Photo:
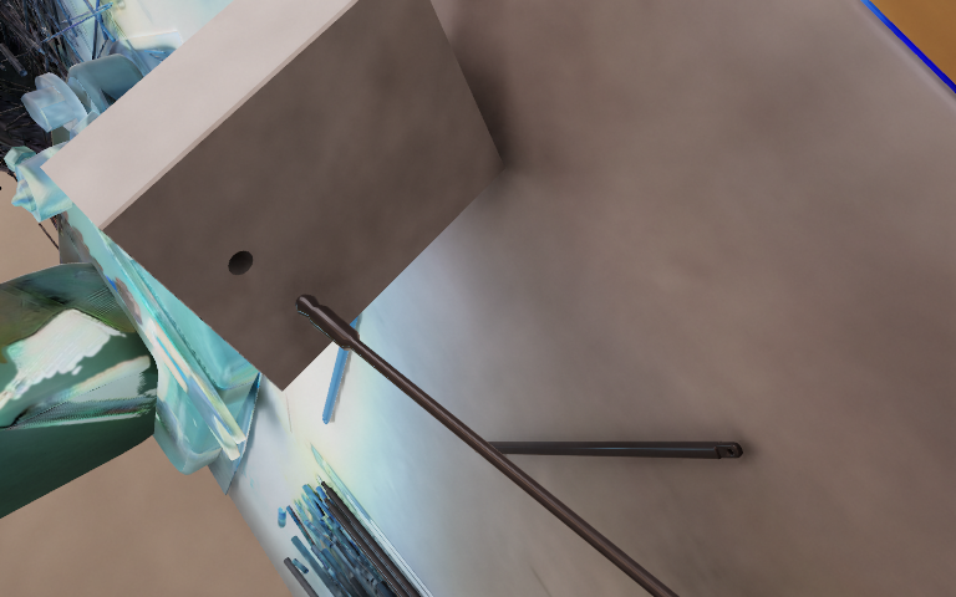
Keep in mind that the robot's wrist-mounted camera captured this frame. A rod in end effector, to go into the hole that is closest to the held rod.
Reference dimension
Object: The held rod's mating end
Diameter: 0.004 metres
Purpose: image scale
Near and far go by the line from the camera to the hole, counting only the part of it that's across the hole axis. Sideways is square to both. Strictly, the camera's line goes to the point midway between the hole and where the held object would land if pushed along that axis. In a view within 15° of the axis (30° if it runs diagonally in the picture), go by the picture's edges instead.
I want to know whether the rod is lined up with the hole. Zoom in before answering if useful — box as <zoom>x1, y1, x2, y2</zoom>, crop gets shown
<zoom>190, 180, 480, 470</zoom>
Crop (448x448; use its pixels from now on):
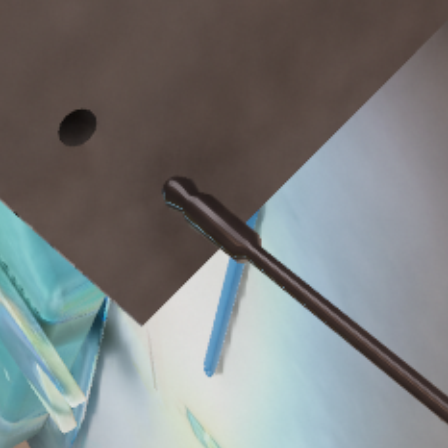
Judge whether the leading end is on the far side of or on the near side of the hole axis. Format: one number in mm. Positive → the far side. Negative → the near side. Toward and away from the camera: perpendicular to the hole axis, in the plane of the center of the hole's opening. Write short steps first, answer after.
Leading end at (171, 186), hole at (77, 127)
Gap along the axis ≈ 12.5 mm
Pushed straight in, it lands at (110, 133)
Its miss has a component of 27.9 px to the far side
Scale that way ≈ 6.89 px/mm
Offset = 27.9 / 6.89 = 4.0 mm
Final answer: 4.0
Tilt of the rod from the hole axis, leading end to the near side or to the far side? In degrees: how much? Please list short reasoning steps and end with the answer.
Leading end at (171, 186)
30 mm back along its center line: (354, 335)
If it were straight, that would be at (344, 337)
The difference has a component of 6.5 px to the far side
At about 6.02 px/mm, that's 6.5 / 6.02 = 1.1 mm
Its tail end leans asin(1.1 / 30) = 2° that way, so its leading end points to the near side
Final answer: near side, 2 degrees
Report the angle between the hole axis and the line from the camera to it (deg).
41 degrees
